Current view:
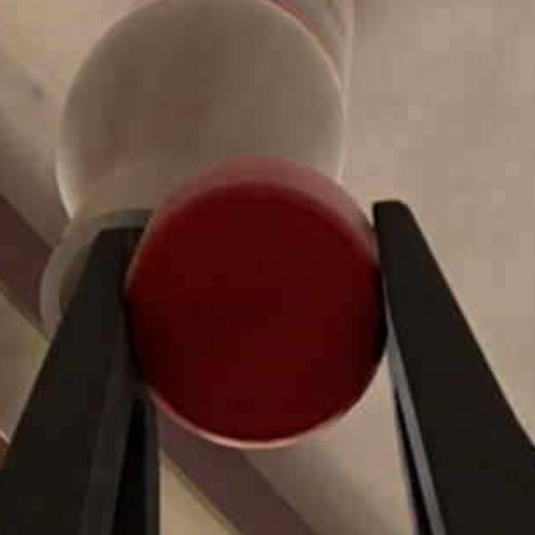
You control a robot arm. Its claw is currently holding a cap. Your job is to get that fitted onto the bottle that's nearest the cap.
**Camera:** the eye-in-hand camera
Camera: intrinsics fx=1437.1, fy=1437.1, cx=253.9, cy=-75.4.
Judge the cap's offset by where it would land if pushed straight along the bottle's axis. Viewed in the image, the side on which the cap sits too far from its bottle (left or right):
Right

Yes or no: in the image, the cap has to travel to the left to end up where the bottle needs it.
Yes

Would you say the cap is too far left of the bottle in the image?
No

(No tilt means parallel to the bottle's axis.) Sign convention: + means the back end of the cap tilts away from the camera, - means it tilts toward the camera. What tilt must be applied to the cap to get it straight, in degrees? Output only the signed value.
+10

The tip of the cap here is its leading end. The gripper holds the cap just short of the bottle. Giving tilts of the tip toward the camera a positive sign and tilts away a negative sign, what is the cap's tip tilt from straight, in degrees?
-10°

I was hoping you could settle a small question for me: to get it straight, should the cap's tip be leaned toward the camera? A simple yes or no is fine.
Yes

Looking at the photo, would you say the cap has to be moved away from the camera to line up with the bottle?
Yes

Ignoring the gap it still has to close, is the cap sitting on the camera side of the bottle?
Yes
